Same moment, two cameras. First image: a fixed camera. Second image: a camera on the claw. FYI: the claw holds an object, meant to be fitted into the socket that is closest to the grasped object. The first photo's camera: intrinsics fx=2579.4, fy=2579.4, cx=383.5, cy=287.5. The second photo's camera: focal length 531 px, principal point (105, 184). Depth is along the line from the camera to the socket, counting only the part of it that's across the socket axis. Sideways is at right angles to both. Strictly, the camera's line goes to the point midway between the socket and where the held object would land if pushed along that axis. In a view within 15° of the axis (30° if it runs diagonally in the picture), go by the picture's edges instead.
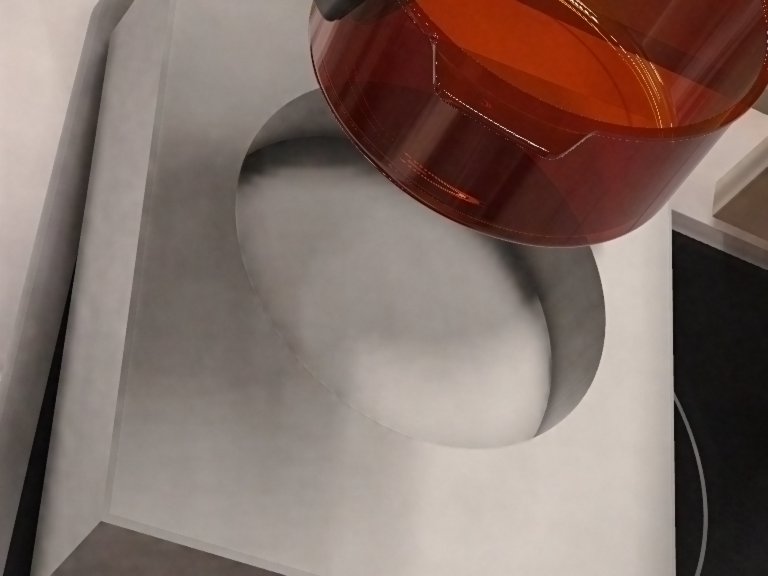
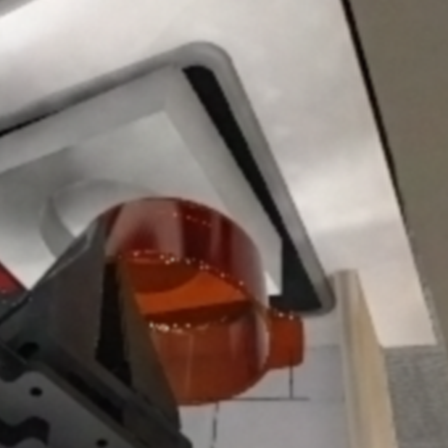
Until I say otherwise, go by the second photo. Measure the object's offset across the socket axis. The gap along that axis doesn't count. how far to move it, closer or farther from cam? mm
farther, 16 mm

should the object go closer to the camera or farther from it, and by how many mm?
farther from the camera, 16 mm

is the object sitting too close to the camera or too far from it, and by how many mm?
too close to the camera, 16 mm

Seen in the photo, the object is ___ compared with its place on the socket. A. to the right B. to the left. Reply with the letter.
A

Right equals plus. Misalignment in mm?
24 mm

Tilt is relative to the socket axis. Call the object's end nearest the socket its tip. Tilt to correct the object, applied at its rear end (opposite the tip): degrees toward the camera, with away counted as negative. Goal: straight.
-8°

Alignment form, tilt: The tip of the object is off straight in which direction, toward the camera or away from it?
The tip is off straight by 8° away from the camera.
